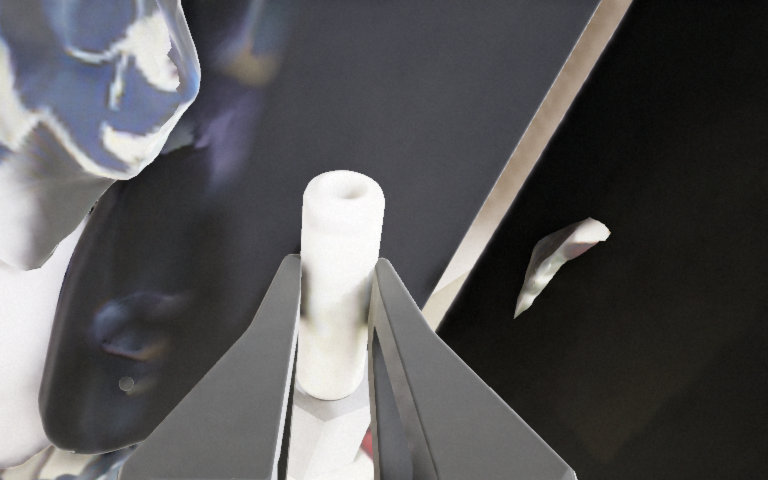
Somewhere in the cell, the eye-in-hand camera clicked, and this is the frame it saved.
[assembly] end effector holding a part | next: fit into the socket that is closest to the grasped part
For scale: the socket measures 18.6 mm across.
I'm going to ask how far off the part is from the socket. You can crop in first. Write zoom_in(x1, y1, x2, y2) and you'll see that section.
zoom_in(190, 140, 520, 470)
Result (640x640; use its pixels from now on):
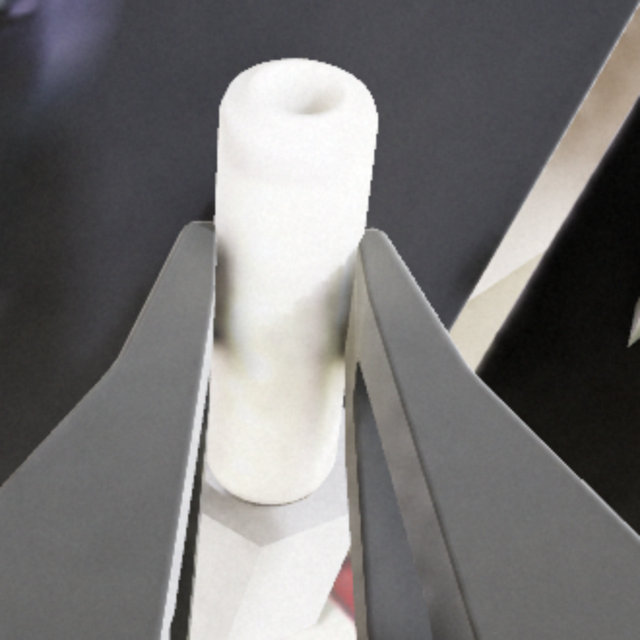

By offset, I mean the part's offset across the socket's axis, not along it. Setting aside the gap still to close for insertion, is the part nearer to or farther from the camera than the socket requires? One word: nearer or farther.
nearer

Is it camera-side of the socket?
Yes.

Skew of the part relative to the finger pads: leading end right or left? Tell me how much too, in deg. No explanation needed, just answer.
0°

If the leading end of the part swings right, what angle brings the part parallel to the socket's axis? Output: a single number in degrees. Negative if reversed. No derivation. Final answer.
-10

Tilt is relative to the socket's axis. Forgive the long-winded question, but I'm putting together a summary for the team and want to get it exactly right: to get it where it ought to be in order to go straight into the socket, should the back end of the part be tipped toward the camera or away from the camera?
Away

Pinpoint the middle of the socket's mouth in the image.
(258, 447)

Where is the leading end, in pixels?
(269, 463)

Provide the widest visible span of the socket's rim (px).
145

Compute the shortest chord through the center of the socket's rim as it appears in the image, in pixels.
109

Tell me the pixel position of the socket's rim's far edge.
(276, 397)

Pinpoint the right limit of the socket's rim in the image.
(326, 472)

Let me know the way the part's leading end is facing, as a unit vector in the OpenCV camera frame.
[-0.10, 0.76, 0.64]

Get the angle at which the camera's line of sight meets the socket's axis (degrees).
42

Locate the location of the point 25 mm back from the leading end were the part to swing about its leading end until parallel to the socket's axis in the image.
(319, 326)
